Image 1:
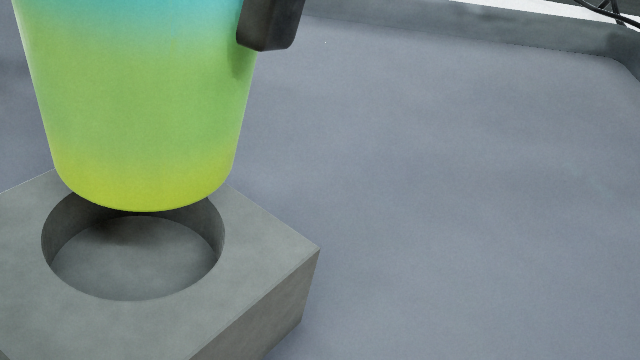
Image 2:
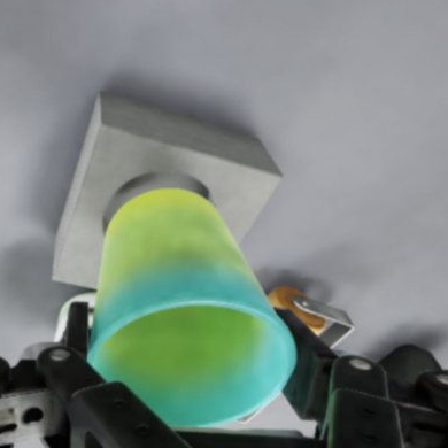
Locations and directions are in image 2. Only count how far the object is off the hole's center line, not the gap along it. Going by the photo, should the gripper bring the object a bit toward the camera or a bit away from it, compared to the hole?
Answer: A bit away from the camera, 7.7 mm.

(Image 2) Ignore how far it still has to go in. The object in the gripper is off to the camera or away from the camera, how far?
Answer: To the camera, 7.7 mm.
